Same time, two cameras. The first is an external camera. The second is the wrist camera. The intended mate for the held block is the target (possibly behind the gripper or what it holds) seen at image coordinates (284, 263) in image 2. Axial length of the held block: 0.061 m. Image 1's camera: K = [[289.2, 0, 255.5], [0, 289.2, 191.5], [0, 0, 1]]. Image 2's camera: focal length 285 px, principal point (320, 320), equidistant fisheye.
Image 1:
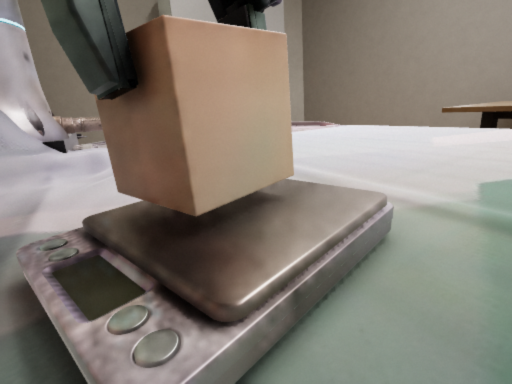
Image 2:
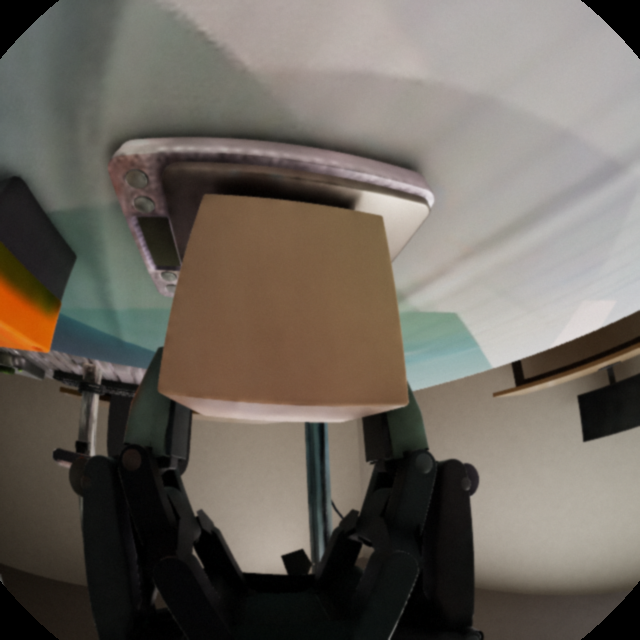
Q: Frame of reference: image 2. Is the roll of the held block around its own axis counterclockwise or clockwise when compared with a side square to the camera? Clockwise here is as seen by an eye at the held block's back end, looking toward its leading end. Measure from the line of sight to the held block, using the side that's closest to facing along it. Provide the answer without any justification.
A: clockwise

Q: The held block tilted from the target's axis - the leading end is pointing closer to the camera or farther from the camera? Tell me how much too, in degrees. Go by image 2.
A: 0°

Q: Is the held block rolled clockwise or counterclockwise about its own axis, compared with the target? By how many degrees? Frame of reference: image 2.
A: 2° counterclockwise

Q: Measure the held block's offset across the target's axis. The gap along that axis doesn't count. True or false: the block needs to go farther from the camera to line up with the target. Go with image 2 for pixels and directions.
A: True

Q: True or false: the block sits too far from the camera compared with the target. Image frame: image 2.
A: False

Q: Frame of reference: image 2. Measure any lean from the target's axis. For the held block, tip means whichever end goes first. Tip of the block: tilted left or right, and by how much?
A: Right by 2°

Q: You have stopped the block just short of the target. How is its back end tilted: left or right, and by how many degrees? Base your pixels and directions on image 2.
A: Left, 2°
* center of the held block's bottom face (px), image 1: (207, 184)
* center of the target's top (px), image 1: (236, 205)
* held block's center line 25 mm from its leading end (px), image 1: (199, 130)
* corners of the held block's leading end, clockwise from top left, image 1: (117, 192), (212, 165), (294, 175), (196, 217)
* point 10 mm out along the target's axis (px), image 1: (234, 183)
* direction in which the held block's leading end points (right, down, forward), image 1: [0.08, 0.95, 0.30]
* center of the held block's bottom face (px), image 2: (285, 255)
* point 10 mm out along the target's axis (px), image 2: (284, 281)
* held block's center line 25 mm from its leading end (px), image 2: (282, 312)
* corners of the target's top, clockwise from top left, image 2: (155, 168), (437, 207), (351, 314), (193, 304)
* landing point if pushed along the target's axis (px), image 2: (285, 239)
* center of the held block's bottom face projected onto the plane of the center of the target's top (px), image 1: (208, 200)

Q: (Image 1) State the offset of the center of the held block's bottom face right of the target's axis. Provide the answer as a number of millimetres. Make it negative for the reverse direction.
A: -12.2

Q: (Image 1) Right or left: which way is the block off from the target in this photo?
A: It's off to the left.
